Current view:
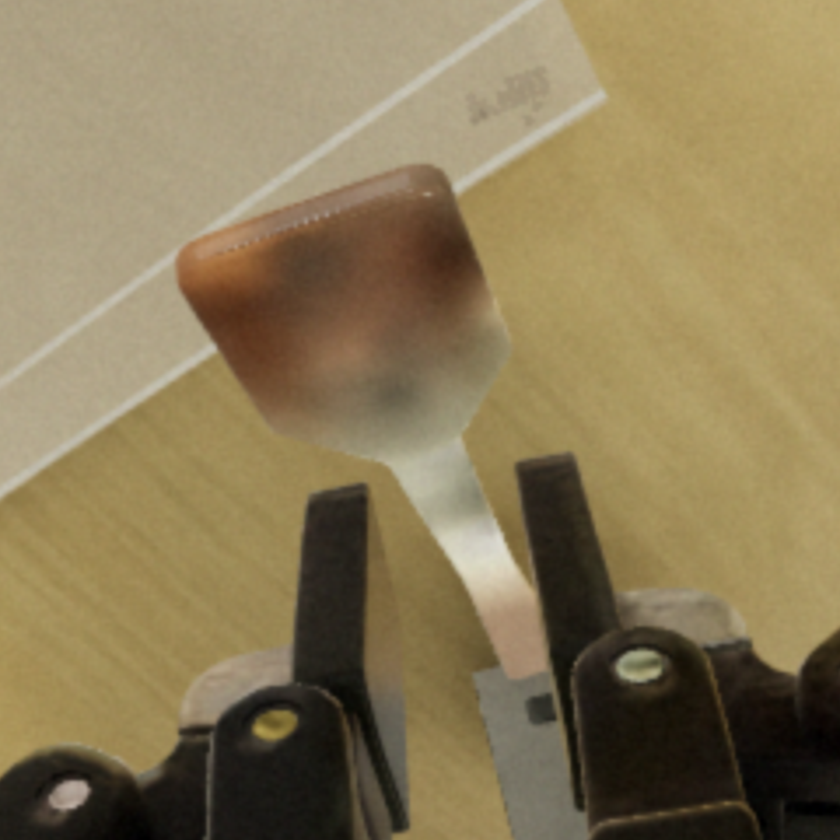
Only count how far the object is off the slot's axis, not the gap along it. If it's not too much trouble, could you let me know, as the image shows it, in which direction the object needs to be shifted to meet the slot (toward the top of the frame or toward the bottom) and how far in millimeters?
Toward the bottom of the frame, 2 mm
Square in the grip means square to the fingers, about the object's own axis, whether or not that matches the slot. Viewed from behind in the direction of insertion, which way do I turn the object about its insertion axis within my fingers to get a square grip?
Clockwise
